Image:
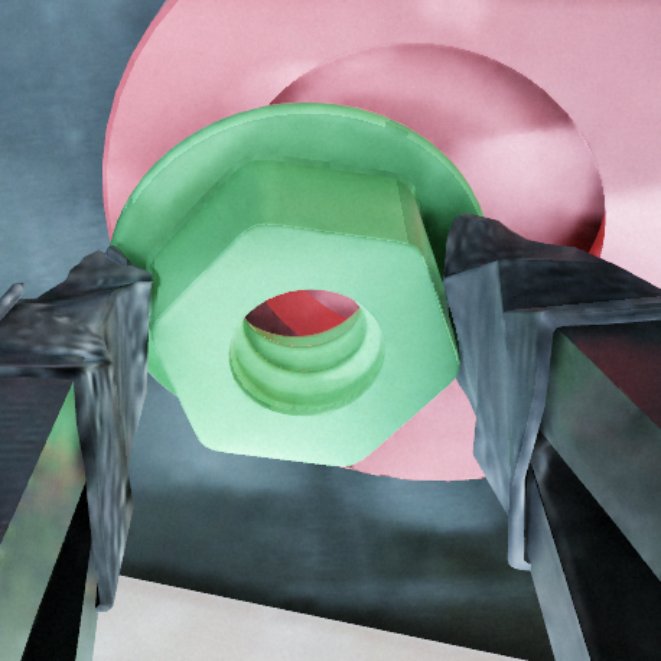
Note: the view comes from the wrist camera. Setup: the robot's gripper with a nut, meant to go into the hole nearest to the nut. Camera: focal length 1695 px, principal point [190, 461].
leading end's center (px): [297, 268]
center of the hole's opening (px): [414, 221]
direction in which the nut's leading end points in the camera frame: [-0.01, -0.64, 0.77]
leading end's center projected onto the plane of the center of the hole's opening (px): [321, 203]
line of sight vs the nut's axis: 33°

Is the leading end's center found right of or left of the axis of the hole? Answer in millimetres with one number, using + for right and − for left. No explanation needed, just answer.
-9.0

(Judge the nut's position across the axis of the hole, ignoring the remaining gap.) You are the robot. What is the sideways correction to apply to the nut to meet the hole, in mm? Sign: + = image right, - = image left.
+9.0 mm
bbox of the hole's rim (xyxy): [231, 43, 604, 377]
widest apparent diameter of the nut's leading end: 381 px
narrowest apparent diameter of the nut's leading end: 319 px
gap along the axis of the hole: 13.0 mm

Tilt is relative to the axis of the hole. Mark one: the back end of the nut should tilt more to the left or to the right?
left
